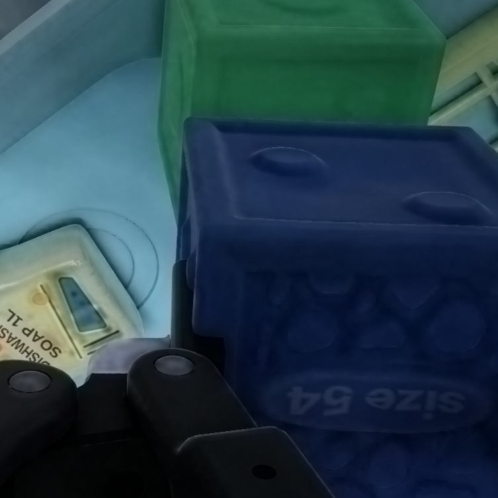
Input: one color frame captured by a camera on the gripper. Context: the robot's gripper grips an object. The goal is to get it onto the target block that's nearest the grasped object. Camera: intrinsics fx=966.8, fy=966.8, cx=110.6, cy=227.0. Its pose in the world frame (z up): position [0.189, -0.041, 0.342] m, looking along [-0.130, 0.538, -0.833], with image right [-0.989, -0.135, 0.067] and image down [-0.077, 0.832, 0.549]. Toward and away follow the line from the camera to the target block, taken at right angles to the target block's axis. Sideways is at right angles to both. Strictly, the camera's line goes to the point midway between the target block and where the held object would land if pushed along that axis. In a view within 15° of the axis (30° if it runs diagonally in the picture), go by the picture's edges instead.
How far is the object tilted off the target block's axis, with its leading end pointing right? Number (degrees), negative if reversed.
1
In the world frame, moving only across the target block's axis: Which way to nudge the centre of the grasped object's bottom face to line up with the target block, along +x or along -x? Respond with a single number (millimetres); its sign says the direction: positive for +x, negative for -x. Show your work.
Move right ≈ 7.6 mm, along [-0.83, -0.56, 0.00]
Move farther from the camera ≈ 1.0 mm, along [-0.56, 0.83, 0.00]
x: 7.6 × -0.83 + 1.0 × -0.56 = -6.9 mm
Final answer: -6.9
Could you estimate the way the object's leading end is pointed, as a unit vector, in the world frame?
[-0.12, 0.15, -0.98]
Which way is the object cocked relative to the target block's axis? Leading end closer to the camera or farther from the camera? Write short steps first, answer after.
Leading end at [312, 250]
50 mm back along its center line: [364, 392]
If it were straight, that would be at [390, 435]
The difference has a component of 45.6 px closer to the camera
At about 4.64 px/mm, that's 45.6 / 4.64 = 9.8 mm
Its tail end leans asin(9.8 / 50) = 11° that way, so its leading end points farther from the camera
Final answer: Farther
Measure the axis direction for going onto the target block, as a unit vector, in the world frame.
[0.00, 0.00, -1.00]
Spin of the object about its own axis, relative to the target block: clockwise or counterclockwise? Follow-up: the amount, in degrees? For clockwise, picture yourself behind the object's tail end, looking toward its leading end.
Counterclockwise, 1°
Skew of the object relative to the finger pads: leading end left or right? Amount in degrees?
Left, 1°
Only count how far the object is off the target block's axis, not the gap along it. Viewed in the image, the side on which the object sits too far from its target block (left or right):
Left
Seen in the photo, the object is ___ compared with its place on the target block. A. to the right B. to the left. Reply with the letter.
B
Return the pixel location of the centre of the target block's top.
[307, 148]
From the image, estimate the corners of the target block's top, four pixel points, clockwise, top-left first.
[198, 33], [452, 36], [399, 247], [178, 248]
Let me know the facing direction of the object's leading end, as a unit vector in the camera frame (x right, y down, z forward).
[0.04, -0.40, 0.92]
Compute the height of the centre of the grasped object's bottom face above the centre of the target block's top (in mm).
36.1 mm
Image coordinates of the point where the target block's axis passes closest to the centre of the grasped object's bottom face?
[350, 238]
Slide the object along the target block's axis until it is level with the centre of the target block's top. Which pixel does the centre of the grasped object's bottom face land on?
[274, 159]
